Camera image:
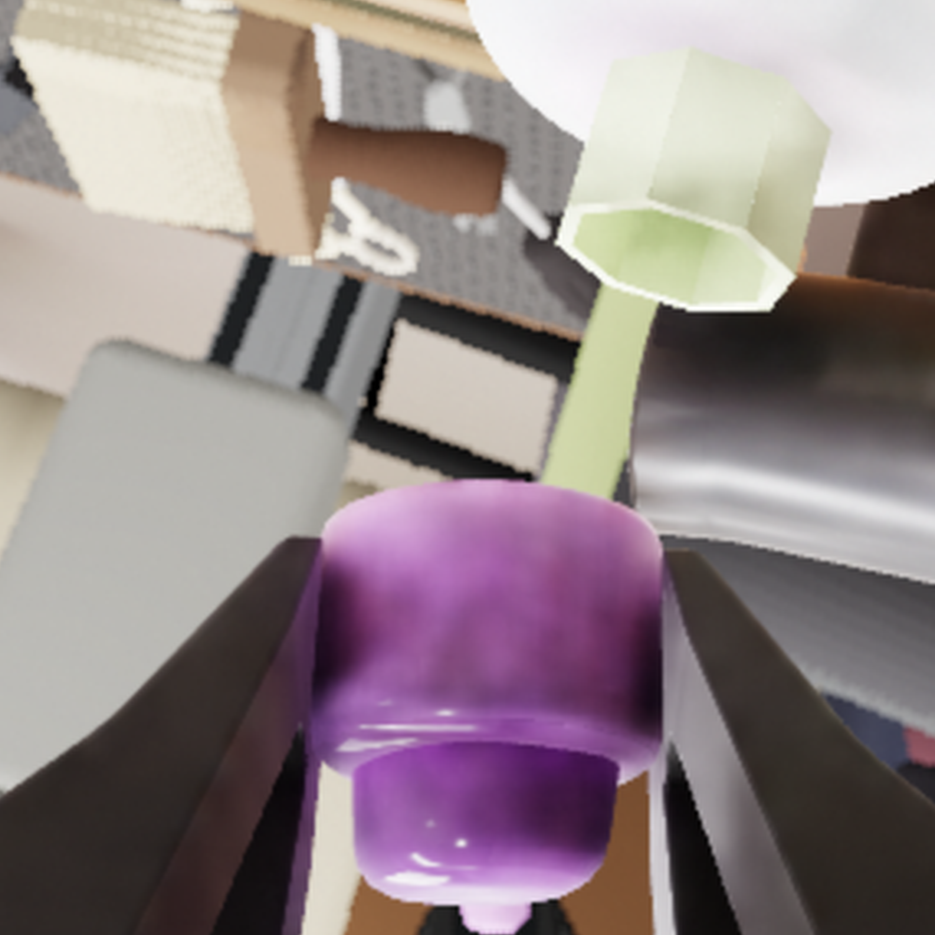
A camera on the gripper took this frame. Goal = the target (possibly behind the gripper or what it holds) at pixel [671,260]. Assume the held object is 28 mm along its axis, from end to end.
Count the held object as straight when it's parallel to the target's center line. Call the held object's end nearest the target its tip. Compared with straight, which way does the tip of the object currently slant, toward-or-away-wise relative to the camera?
Away from the camera
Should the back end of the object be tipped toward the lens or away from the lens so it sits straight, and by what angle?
Away from the lens, 9°
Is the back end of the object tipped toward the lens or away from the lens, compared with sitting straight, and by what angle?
Toward the lens, 9°
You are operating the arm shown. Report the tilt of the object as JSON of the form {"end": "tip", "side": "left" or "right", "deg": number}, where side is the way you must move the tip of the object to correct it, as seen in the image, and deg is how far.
{"end": "tip", "side": "right", "deg": 15}
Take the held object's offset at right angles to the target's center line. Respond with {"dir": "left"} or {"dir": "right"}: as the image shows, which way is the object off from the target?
{"dir": "left"}
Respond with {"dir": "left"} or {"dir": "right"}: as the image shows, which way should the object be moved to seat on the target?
{"dir": "right"}
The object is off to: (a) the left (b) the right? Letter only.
a
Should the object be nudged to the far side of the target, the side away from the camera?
Yes
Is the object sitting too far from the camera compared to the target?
No
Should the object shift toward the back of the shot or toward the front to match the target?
Toward the back
